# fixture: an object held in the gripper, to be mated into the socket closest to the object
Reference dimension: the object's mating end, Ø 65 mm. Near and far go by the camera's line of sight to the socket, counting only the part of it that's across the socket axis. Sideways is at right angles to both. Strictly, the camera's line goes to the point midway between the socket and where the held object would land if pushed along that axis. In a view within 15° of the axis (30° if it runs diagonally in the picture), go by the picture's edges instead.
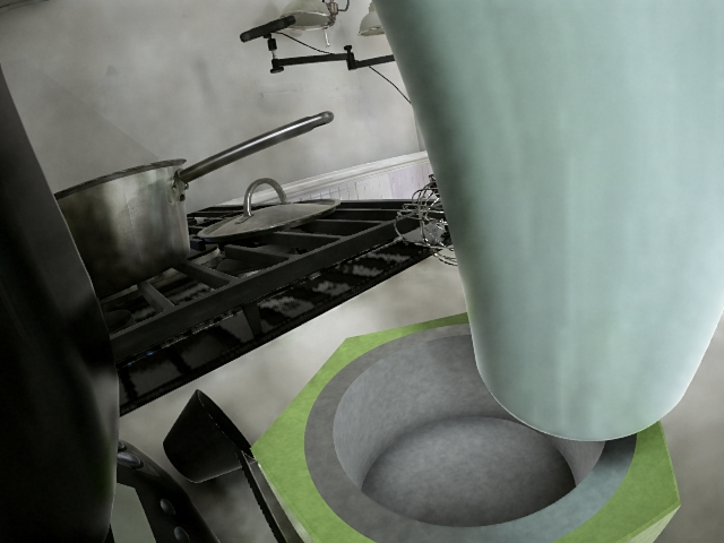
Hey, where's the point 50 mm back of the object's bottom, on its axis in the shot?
(596, 159)
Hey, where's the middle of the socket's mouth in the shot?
(470, 405)
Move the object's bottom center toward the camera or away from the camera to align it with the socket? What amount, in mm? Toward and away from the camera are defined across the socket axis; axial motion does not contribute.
toward, 14.9 mm
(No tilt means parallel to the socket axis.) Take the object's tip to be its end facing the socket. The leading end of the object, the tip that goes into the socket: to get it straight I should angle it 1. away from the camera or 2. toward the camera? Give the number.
2
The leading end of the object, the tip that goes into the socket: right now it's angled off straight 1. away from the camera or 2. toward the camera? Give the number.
1
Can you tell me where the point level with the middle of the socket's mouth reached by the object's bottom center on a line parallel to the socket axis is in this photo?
(580, 374)
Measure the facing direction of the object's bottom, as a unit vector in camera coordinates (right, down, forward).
[0.20, 0.90, 0.39]
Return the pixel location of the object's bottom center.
(583, 358)
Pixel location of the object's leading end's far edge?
(576, 302)
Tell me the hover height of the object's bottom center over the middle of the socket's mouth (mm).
5.3 mm
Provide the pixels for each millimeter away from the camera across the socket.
2.8
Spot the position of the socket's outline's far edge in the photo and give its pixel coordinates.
(490, 334)
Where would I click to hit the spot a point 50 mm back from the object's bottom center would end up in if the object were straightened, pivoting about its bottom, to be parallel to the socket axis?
(592, 156)
